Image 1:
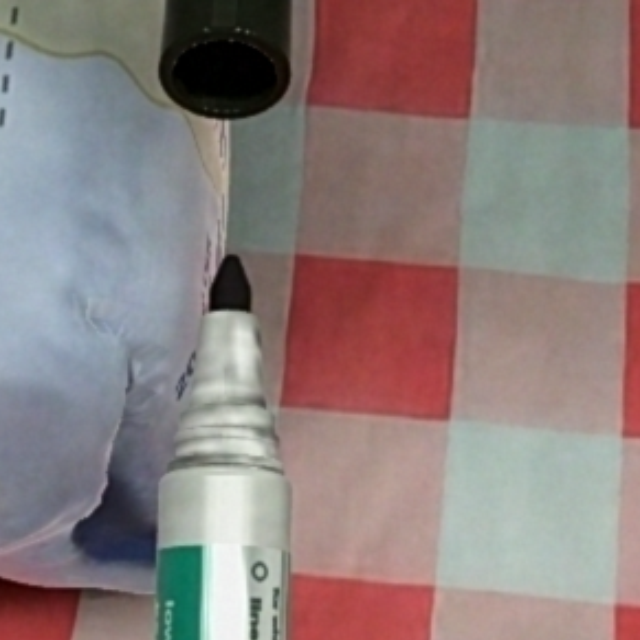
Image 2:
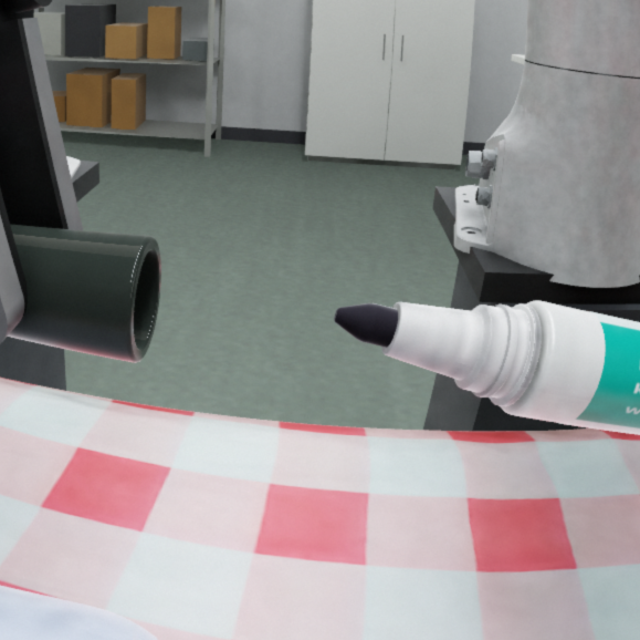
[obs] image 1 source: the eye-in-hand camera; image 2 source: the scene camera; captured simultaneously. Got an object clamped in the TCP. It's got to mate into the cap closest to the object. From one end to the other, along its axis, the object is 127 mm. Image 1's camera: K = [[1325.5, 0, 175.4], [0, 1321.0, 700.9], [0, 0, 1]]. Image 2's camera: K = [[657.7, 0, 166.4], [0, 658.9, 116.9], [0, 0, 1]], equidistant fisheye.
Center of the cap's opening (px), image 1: (224, 78)
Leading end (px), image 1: (231, 256)
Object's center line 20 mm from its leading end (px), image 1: (227, 423)
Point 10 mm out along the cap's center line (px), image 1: (220, 150)
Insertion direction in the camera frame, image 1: [0.06, -0.97, 0.22]
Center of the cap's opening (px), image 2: (147, 299)
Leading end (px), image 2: (335, 314)
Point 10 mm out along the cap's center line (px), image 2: (225, 309)
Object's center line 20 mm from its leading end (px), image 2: (477, 347)
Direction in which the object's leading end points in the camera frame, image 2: [-0.96, -0.26, 0.14]
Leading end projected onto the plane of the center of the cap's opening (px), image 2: (150, 295)
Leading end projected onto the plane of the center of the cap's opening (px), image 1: (240, 80)
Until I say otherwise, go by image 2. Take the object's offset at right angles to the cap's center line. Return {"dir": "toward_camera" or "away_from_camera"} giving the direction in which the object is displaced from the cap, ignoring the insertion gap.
{"dir": "away_from_camera"}
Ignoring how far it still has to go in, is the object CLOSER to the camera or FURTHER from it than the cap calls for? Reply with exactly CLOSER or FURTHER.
FURTHER
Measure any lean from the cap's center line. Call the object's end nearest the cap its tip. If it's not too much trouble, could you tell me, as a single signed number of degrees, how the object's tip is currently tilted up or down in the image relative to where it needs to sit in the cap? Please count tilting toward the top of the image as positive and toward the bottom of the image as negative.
+10°
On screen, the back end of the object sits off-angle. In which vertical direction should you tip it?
Up
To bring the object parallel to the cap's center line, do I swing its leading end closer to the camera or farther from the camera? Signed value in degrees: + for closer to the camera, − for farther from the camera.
-7
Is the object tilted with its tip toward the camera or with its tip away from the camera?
It's tilted 7° with its tip toward the camera.
